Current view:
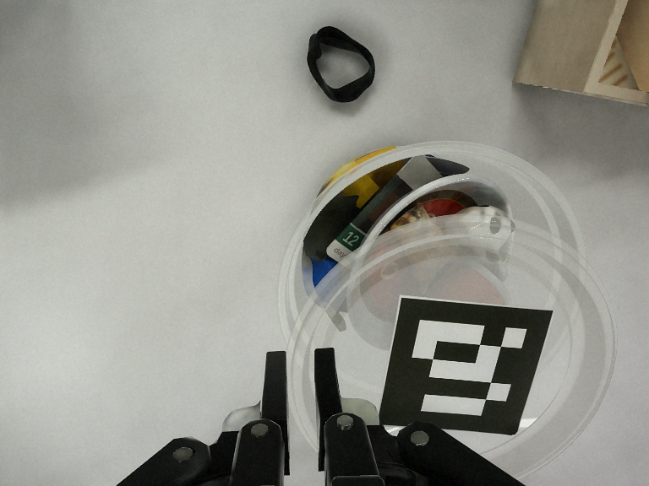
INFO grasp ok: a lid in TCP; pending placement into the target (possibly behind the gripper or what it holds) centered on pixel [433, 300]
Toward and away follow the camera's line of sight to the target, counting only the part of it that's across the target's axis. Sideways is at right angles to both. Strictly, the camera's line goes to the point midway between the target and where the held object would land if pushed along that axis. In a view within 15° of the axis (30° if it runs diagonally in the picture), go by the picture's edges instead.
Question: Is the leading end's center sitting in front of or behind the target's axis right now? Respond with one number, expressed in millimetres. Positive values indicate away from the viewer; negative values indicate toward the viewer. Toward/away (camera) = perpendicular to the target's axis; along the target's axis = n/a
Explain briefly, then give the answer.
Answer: Leading end at (446, 363), target at (433, 300)
Gap along the axis ≈ 7.1 mm
Pushed straight in, it lands at (441, 352)
Its miss has a component of 50.4 px away from the viewer
Scale that way ≈ 2.21 px/mm
Offset = 50.4 / 2.21 = 22.8 mm
Answer: 22.8
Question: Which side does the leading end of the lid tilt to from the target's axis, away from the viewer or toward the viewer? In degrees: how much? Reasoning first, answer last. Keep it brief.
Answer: Leading end at (446, 363)
10 mm back along its center line: (454, 379)
If it were straight, that would be at (454, 379)
The difference has a component of 0.5 px toward the viewer
At about 2.25 px/mm, that's 0.5 / 2.25 = 0.2 mm
Its tail end leans asin(0.2 / 10) = 1° that way, so its leading end points away from the viewer
Answer: 1° away
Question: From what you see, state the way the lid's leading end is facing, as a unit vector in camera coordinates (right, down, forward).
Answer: [-0.04, -0.35, 0.93]
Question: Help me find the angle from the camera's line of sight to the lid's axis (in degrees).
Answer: 38
